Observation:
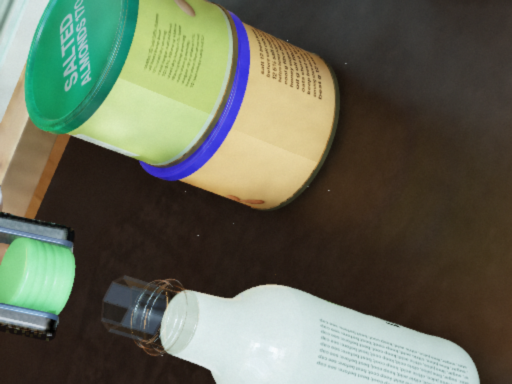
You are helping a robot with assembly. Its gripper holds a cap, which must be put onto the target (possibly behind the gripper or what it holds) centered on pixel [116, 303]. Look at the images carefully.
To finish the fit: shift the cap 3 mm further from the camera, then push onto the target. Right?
No. Tilt the cap's back end 5.5° nearer to the camera, pivoting on its leading end. Then make that move, and push it straight on.
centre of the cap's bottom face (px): (58, 283)
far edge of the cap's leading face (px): (44, 279)
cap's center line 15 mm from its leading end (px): (18, 272)
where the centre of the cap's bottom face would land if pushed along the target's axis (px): (121, 302)
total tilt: 5.7°
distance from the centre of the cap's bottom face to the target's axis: 3 mm
